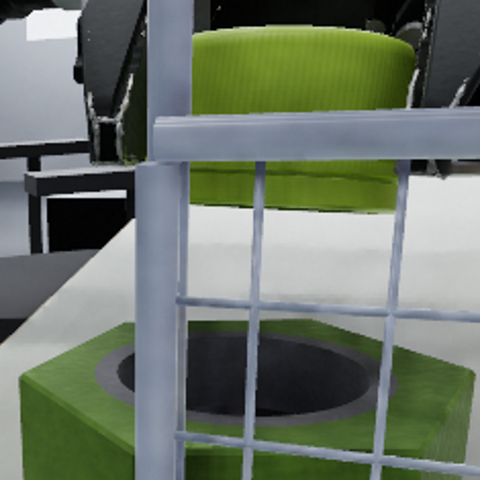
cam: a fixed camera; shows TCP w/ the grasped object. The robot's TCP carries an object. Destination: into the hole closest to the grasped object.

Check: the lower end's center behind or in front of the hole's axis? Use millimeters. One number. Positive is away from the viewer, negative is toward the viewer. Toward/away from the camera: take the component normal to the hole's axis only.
-1
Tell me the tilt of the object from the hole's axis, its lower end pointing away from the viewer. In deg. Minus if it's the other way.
-9
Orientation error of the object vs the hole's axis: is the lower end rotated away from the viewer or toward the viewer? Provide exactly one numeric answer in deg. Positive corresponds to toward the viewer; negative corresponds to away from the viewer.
9
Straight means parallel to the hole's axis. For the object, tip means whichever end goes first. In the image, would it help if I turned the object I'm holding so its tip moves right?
Yes
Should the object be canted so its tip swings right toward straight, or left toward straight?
Right
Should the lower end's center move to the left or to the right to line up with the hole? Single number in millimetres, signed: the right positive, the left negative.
-2
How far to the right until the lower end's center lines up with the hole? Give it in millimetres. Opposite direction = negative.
-2
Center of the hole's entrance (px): (239, 371)
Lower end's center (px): (265, 207)
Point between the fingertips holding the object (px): (249, 145)
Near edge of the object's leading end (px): (268, 206)
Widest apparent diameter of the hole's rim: 254 px
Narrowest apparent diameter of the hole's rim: 79 px
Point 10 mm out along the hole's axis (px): (242, 296)
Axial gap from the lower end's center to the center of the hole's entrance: 21 mm
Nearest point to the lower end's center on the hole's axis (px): (245, 206)
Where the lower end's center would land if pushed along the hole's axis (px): (257, 375)
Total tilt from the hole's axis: 10 deg
